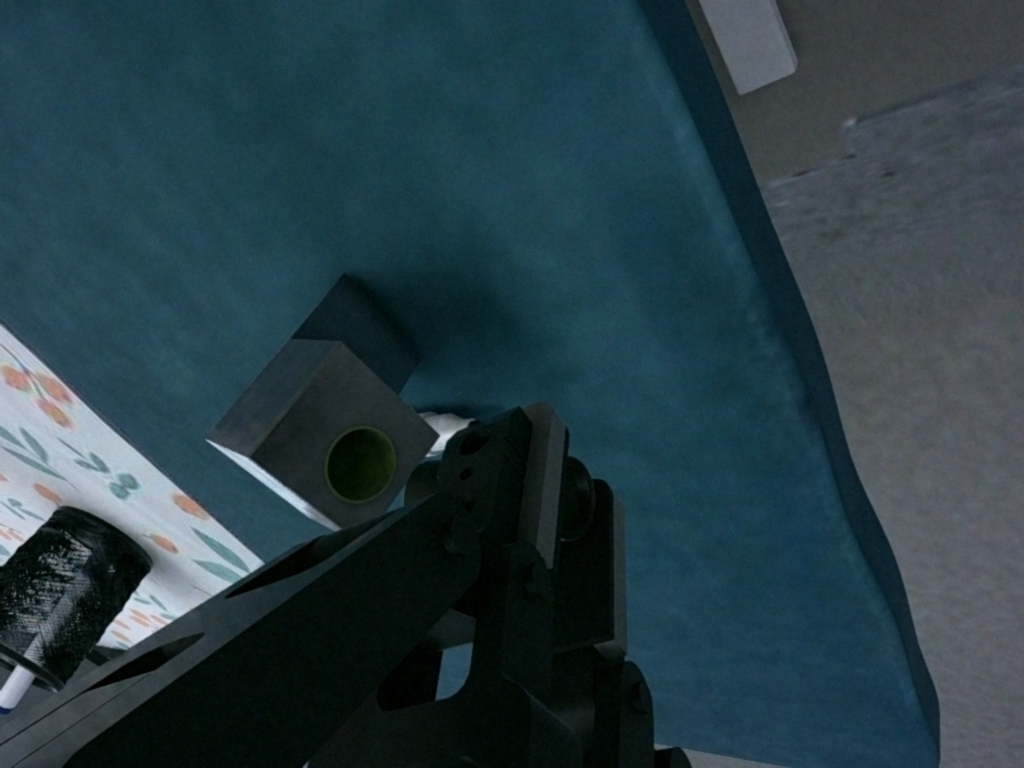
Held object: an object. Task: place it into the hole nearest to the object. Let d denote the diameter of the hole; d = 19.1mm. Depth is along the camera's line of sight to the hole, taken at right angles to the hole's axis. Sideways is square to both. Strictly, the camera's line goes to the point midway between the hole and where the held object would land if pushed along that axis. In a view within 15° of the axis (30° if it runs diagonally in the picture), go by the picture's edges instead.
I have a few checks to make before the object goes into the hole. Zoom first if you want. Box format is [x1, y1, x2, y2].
[320, 348, 740, 768]
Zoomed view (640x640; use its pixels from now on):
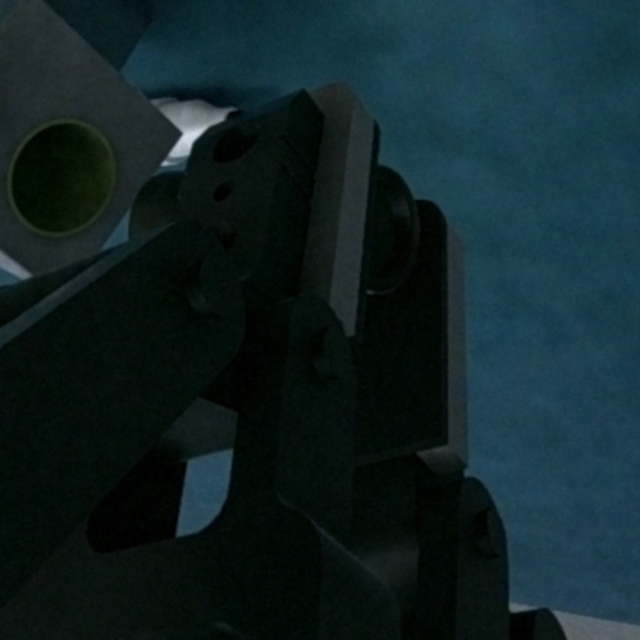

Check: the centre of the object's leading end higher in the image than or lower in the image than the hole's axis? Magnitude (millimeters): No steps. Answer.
Lower, 2.0 mm

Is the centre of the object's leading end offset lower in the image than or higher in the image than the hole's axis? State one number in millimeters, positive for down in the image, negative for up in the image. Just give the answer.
+2.0

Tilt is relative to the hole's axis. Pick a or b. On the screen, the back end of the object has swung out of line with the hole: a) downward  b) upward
b

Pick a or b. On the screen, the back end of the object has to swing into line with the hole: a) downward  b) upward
a

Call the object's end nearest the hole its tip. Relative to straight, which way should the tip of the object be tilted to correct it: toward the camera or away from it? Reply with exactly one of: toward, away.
away

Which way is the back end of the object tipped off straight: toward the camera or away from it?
The back end is tipped away from the camera.

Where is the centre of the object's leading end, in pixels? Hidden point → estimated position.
(171, 229)

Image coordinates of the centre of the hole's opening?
(63, 177)

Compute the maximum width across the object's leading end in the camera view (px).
118 px

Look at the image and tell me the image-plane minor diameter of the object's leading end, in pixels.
87 px

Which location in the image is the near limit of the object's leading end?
(128, 213)

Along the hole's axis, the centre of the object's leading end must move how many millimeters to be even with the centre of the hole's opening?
36.1 mm

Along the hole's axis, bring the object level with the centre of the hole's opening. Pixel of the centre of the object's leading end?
(61, 189)

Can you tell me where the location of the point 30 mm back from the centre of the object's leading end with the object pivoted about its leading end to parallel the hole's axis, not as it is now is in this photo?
(297, 274)
